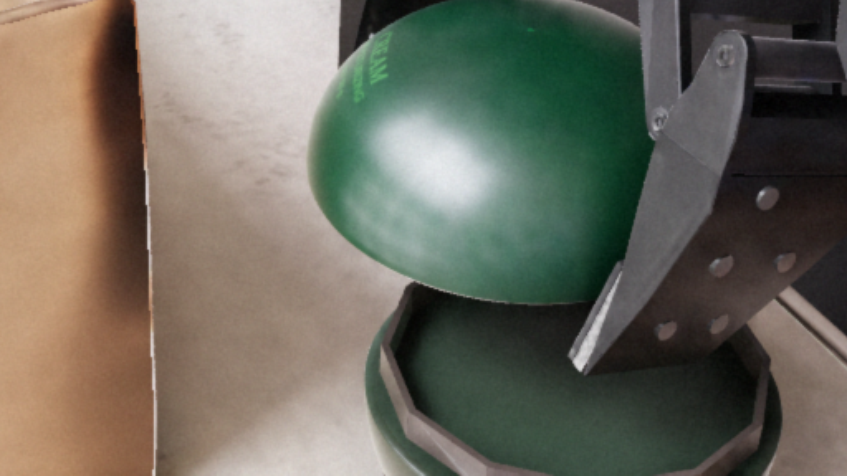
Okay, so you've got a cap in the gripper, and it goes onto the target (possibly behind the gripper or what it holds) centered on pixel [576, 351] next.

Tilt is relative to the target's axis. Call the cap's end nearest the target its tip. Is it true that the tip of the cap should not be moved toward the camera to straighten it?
No
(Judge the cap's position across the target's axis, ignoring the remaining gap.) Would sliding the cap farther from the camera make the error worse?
Yes
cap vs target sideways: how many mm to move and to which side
14.7 mm, right
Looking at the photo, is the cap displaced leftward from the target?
Yes
